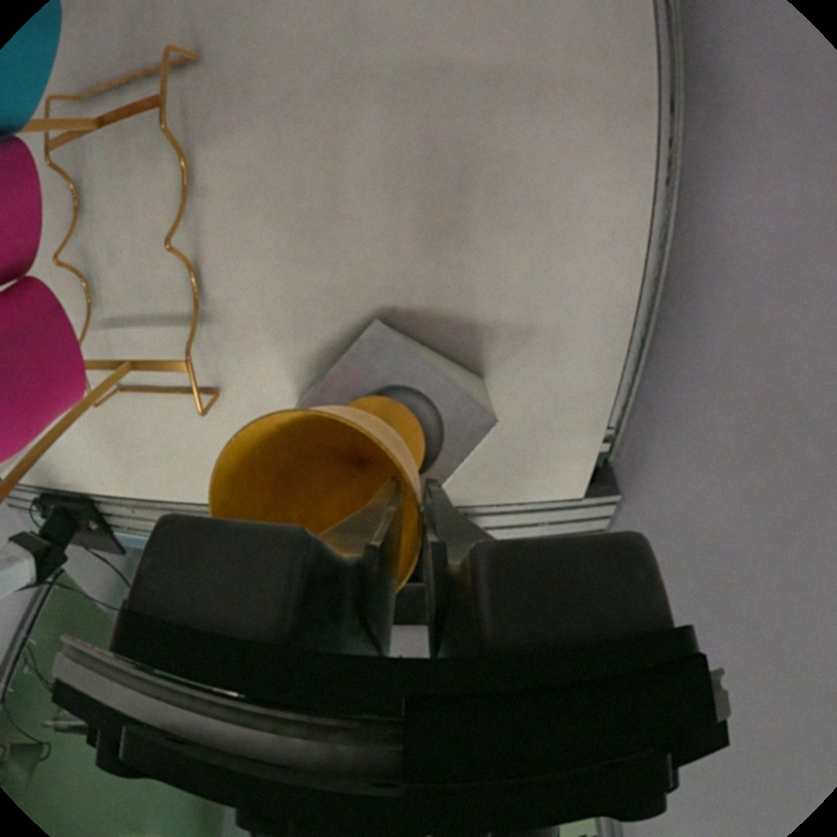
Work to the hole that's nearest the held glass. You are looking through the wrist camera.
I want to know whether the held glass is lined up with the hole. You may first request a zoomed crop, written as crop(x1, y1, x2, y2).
crop(170, 290, 490, 610)
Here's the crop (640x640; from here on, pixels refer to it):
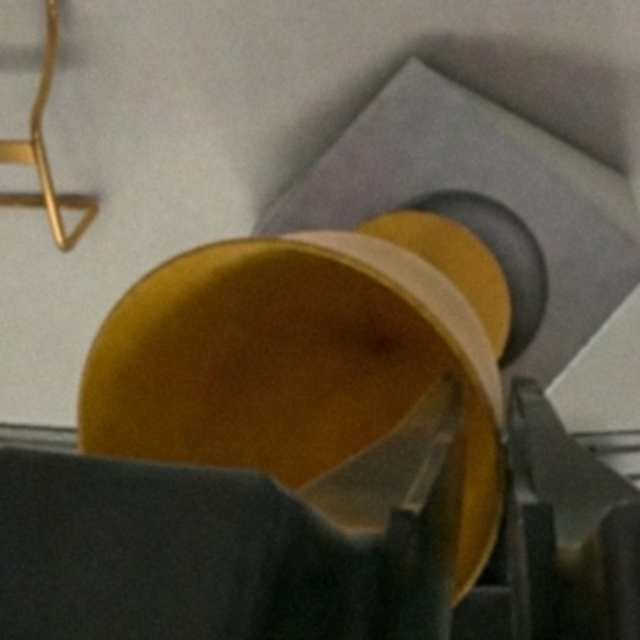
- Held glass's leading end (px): (411, 310)
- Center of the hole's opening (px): (449, 286)
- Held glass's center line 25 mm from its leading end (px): (400, 322)
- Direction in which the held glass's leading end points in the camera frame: [0.05, -0.10, 0.99]
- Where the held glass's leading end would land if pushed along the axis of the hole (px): (417, 311)
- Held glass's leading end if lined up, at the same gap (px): (444, 284)
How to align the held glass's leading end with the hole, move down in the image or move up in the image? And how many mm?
10.2 mm up
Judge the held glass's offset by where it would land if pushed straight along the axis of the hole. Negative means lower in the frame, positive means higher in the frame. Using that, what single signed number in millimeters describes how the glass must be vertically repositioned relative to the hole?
+10.2 mm
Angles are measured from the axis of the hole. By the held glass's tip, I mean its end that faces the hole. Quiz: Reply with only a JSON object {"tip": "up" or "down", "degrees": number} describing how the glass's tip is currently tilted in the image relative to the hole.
{"tip": "up", "degrees": 13}
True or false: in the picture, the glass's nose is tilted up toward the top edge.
True
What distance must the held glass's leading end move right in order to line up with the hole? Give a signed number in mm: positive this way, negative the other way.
+12.8
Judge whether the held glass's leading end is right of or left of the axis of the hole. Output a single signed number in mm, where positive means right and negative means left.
-12.8
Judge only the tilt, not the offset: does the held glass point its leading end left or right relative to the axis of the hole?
Left
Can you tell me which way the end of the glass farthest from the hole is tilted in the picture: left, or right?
Right
